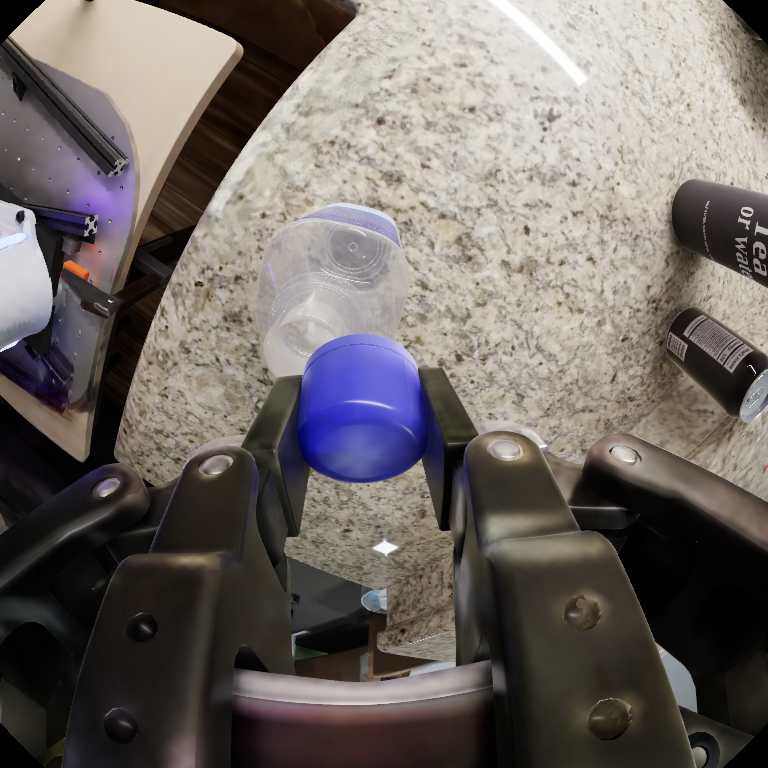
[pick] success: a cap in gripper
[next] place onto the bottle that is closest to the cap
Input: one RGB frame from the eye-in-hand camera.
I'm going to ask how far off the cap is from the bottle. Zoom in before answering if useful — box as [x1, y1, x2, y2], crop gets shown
[250, 150, 540, 440]
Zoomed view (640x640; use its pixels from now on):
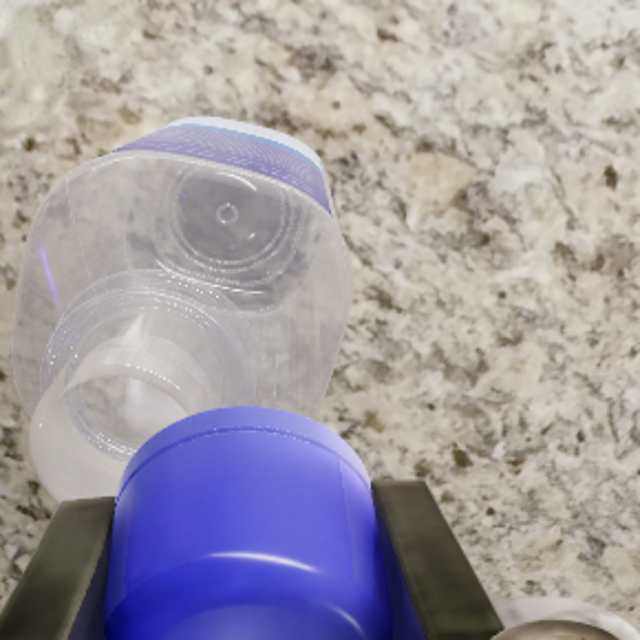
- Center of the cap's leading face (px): [244, 510]
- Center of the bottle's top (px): [119, 452]
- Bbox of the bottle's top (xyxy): [29, 364, 213, 530]
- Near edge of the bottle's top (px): [139, 365]
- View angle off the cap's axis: 42°
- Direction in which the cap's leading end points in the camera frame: [-0.06, -0.68, 0.73]
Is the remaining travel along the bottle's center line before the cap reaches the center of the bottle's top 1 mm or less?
No
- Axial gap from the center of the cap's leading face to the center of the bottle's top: 10.5 mm
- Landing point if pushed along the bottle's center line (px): [249, 468]
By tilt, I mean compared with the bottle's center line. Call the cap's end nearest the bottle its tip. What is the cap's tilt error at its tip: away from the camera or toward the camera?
The tip is off by 9° toward the camera.
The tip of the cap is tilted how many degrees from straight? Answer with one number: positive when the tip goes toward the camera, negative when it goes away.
+9°
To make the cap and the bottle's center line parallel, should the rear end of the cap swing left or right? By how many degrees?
Left, 7°
